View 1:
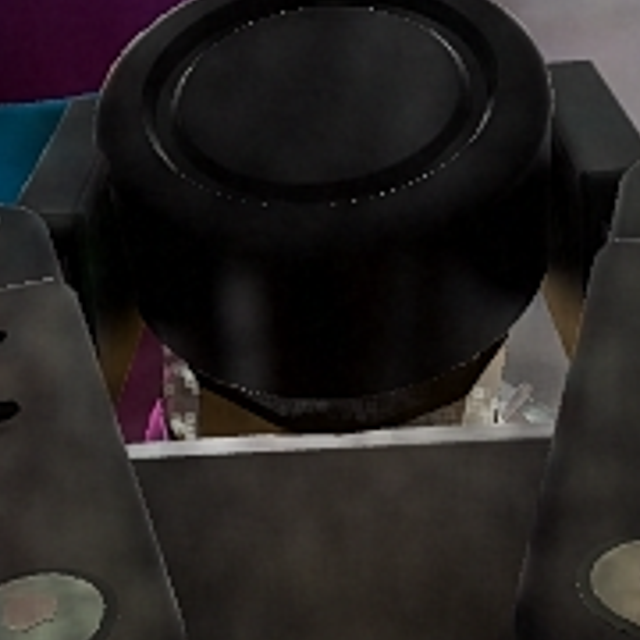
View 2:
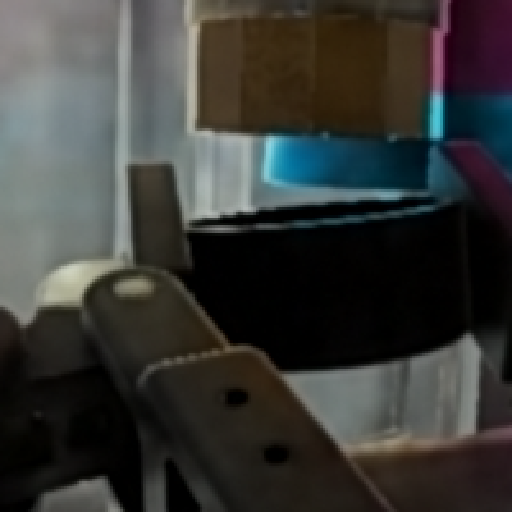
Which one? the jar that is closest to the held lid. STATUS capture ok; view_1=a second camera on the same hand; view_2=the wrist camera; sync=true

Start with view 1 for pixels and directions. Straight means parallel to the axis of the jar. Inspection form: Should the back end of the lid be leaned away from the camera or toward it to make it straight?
The back end should be leaned 2.2° away from the camera.
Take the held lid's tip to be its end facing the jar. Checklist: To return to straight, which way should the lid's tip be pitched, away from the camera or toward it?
The tip should be pitched 2.2° toward the camera.
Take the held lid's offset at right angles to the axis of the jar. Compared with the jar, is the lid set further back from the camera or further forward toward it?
Further forward
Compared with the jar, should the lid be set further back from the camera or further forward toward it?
Further back
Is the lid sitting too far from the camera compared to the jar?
No
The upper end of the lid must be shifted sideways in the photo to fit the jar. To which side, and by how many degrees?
Right, 7.0°
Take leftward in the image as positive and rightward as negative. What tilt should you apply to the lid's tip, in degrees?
7.0°
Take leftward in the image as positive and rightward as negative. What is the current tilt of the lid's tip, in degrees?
-7.0°
